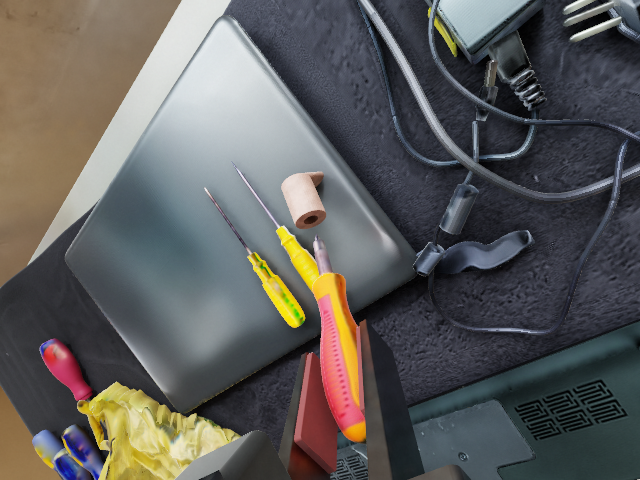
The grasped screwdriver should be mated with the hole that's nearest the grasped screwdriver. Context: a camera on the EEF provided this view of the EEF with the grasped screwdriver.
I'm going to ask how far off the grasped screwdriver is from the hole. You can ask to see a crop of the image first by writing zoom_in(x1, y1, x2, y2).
zoom_in(250, 190, 350, 290)
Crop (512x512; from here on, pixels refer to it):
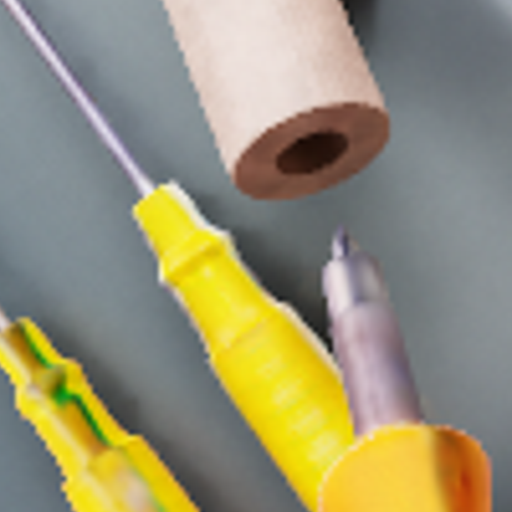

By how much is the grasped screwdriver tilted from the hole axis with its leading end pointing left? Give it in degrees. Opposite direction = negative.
-6

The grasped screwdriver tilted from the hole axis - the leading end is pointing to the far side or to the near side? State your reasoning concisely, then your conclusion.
If it were straight, the grasped screwdriver would be seen about 64° from end-on
It's seen about 47° from end-on
Its rear end leans 64 - 47 = 17° to the near side, so its leading end points to the far side
Answer: Far side

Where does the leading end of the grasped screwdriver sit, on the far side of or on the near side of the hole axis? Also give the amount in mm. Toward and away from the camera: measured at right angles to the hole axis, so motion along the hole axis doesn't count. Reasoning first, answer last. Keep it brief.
Leading end at [340, 226], hole at [312, 153]
Gap along the axis ≈ 7.7 mm
Pushed straight in, it lands at [319, 174]
Its miss has a component of 22.4 px to the far side
Scale that way ≈ 3.85 px/mm
Offset = 22.4 / 3.85 = 5.8 mm
Answer: Far side, 5.8 mm
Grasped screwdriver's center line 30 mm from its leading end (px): [388, 417]
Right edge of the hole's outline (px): [348, 138]
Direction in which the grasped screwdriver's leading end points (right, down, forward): [-0.18, -0.72, 0.67]
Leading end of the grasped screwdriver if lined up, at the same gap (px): [333, 205]
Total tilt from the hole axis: 18°
